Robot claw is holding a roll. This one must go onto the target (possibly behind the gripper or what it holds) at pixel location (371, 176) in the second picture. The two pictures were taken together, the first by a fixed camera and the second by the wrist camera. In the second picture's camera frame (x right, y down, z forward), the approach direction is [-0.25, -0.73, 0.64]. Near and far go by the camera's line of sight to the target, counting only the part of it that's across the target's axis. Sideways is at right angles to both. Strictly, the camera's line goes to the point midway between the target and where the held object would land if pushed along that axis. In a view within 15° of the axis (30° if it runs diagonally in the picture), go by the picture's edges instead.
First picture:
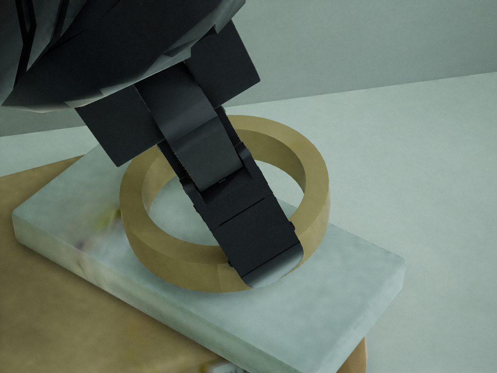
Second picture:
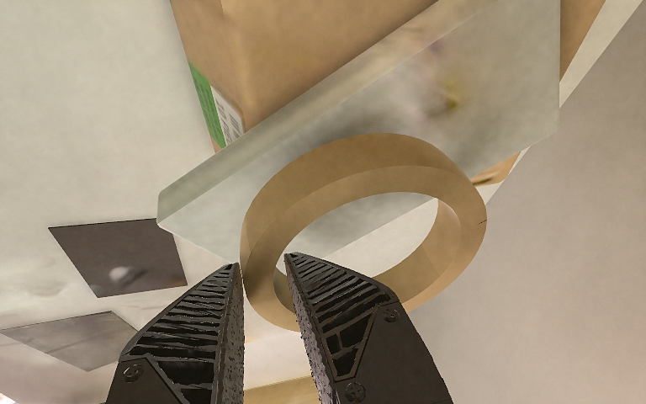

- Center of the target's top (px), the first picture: (205, 233)
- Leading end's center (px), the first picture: (227, 213)
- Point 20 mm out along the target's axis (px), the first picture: (205, 204)
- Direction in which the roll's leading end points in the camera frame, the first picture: [0.07, 0.71, 0.70]
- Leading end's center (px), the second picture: (354, 231)
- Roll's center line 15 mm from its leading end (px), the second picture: (366, 258)
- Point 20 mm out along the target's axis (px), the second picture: (386, 207)
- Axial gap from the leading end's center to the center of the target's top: 25.6 mm
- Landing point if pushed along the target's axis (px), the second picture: (338, 189)
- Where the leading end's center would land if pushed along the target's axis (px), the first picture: (227, 251)
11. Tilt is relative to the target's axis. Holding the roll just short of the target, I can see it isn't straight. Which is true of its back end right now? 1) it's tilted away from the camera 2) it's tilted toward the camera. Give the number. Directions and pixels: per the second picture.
2
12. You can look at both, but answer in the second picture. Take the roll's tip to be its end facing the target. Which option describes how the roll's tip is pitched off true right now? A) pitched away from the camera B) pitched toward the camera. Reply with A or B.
A
